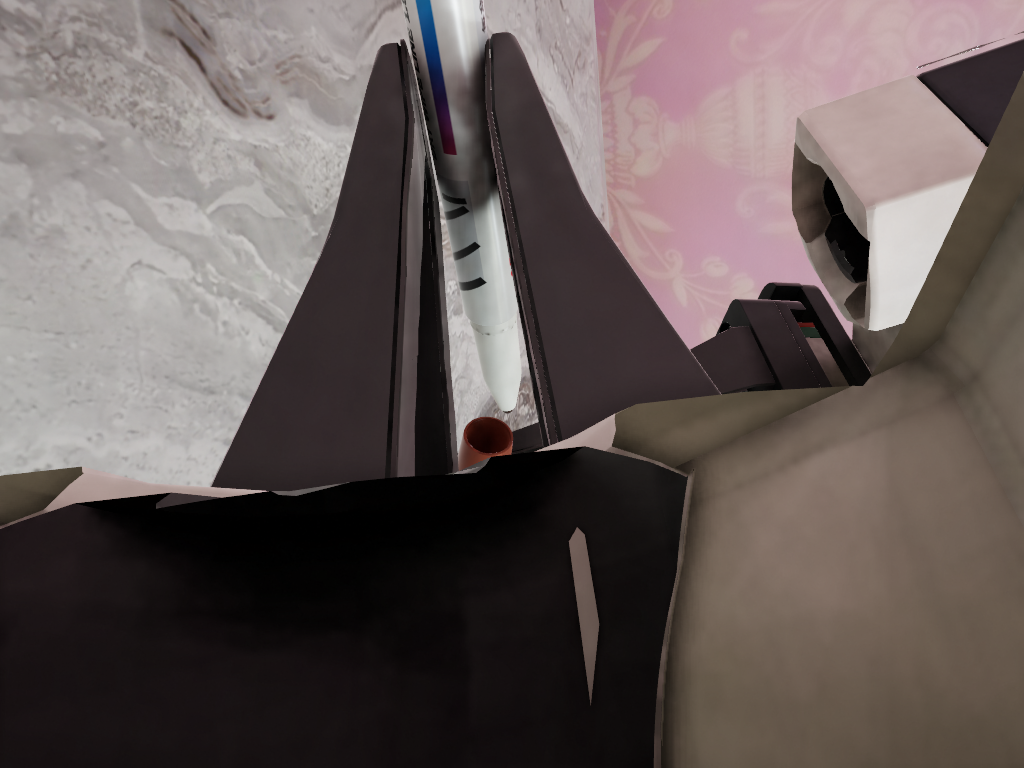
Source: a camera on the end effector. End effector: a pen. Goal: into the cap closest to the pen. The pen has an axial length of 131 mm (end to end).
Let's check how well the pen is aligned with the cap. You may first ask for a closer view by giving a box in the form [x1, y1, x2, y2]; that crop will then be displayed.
[400, 300, 590, 490]
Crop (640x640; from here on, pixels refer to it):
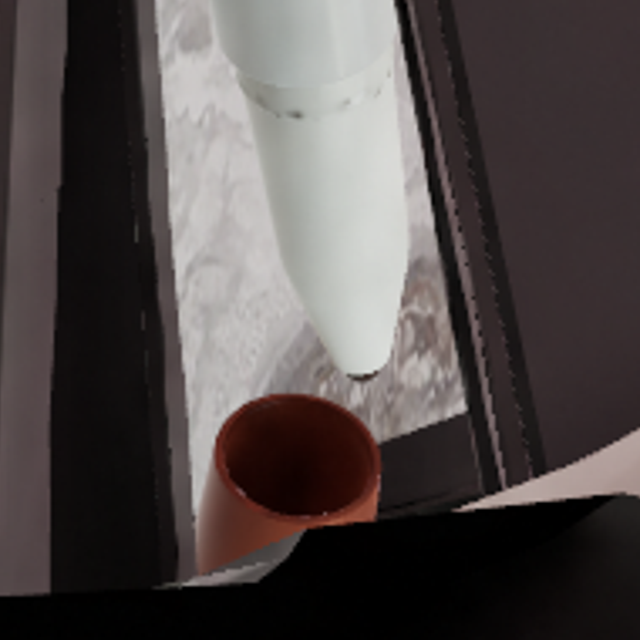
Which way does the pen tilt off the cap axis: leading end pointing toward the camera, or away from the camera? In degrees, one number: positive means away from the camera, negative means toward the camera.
6
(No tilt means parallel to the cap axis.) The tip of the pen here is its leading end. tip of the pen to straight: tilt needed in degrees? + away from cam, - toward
-6°
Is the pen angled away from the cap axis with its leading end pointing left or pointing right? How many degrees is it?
13° right
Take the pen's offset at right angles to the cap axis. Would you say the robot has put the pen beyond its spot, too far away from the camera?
Yes
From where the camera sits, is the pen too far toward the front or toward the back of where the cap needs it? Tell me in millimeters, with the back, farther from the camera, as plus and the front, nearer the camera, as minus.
+3.4 mm
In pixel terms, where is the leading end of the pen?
(364,376)
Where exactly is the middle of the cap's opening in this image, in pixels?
(298,456)
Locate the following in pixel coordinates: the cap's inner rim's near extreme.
(285,514)
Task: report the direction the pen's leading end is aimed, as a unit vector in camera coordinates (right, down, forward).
[0.09, 0.63, 0.77]
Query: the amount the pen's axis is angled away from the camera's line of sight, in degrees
38
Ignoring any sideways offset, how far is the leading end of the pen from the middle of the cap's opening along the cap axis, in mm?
4.9 mm
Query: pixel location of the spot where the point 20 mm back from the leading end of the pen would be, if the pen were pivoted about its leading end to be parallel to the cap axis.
(413,150)
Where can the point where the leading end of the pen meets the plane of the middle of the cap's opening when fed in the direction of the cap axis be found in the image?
(354,426)
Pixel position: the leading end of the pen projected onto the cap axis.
(307,406)
